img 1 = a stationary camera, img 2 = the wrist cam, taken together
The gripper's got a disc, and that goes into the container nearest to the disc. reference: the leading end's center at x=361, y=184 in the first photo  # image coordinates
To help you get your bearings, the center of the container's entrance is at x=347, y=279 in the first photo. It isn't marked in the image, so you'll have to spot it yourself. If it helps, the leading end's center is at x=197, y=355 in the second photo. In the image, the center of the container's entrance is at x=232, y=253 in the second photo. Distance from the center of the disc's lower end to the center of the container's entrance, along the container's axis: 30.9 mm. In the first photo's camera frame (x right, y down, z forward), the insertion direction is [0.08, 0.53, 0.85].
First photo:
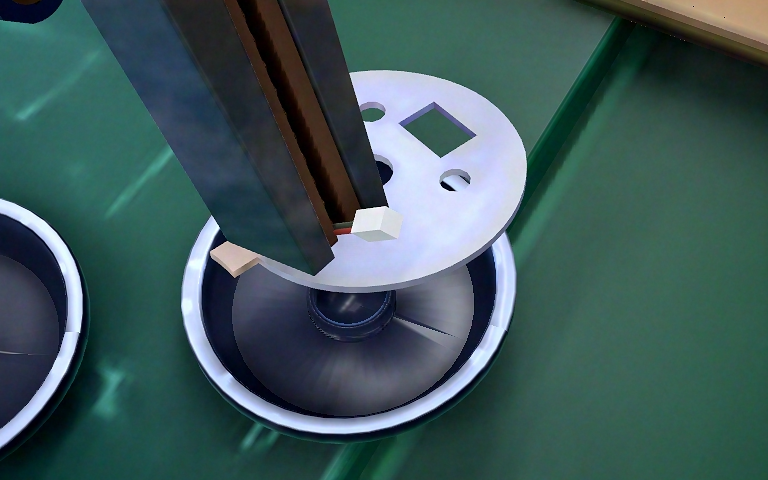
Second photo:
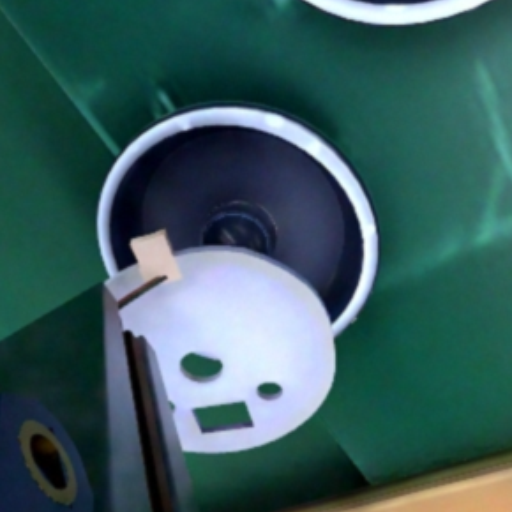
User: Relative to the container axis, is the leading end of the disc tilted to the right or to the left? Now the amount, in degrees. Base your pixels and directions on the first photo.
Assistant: 2 deg left
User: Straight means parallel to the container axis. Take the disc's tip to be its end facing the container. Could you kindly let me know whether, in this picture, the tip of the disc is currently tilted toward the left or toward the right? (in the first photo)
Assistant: The tip is tilted toward the left.
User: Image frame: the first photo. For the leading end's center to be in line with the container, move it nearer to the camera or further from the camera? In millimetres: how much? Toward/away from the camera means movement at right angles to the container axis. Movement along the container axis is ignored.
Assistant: 0.3 mm nearer
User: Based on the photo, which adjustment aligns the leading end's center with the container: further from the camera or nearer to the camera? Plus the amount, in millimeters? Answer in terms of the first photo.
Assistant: 0.3 mm nearer
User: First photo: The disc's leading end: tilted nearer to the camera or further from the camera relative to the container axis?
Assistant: nearer
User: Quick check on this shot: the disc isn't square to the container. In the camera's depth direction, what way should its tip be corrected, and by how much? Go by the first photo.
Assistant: Away from the camera, 9°
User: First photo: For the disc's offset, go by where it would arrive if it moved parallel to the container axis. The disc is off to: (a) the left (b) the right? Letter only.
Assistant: b
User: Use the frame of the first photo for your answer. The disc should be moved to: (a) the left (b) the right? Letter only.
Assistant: a
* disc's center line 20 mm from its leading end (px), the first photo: x=351, y=101
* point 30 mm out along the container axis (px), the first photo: x=328, y=195
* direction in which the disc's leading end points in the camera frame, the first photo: [0.07, 0.65, 0.75]
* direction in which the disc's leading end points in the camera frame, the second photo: [0.08, -0.70, 0.71]
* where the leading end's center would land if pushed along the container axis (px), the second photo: x=227, y=275
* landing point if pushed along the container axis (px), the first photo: x=376, y=271
